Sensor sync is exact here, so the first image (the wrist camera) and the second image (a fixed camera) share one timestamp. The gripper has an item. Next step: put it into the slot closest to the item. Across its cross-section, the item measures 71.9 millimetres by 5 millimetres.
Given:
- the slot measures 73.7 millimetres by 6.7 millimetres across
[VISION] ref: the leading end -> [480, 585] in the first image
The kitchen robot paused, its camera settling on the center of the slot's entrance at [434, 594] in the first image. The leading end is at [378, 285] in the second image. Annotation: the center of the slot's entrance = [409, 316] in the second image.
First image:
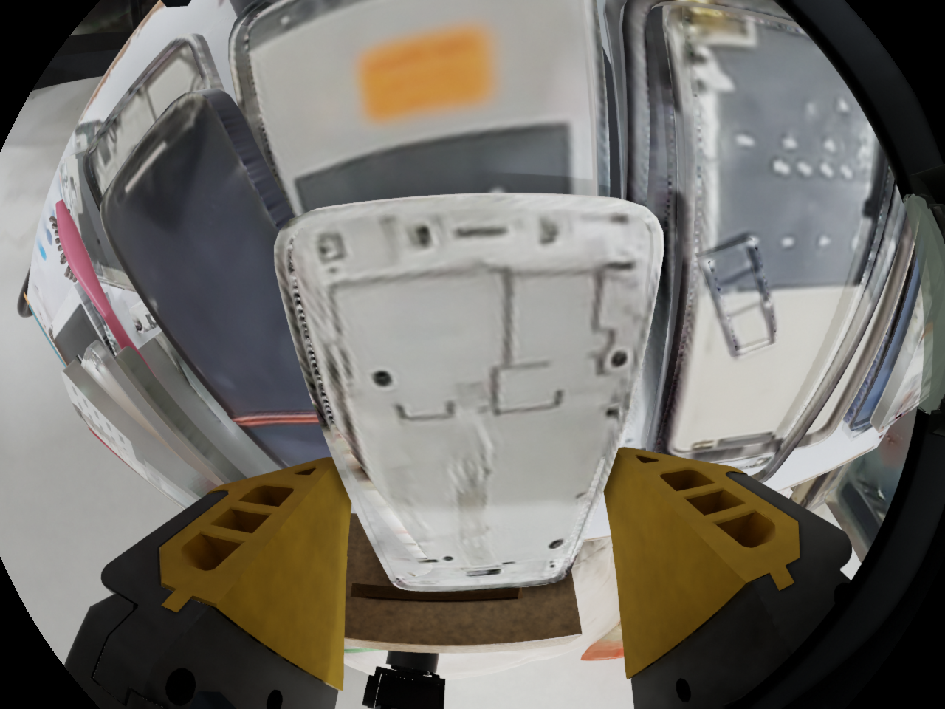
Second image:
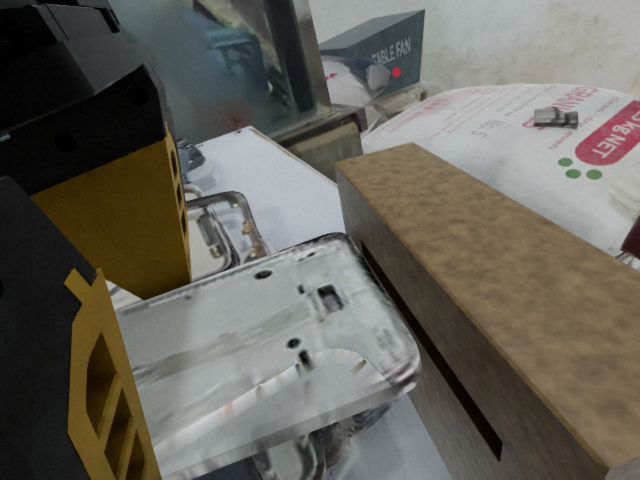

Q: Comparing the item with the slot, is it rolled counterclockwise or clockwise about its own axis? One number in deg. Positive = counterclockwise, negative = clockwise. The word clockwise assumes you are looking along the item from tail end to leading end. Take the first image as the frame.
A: +1

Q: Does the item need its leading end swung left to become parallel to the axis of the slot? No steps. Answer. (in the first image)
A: no

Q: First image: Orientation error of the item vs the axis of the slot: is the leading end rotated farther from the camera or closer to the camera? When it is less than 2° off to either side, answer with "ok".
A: closer

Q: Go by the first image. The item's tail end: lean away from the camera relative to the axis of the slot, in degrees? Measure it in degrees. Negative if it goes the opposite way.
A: +5

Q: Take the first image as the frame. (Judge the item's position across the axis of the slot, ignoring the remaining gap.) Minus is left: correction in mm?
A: -20 mm
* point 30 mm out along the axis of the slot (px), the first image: [422, 573]
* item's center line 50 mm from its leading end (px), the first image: [479, 526]
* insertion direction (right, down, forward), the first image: [0.04, 0.81, 0.59]
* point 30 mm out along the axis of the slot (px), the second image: [297, 352]
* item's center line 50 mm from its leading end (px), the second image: [224, 343]
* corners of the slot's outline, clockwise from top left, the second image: [360, 238], [502, 442], [499, 463], [362, 254]
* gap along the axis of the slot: 1 mm
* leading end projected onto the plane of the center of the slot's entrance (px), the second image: [381, 284]
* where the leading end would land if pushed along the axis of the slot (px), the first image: [480, 585]
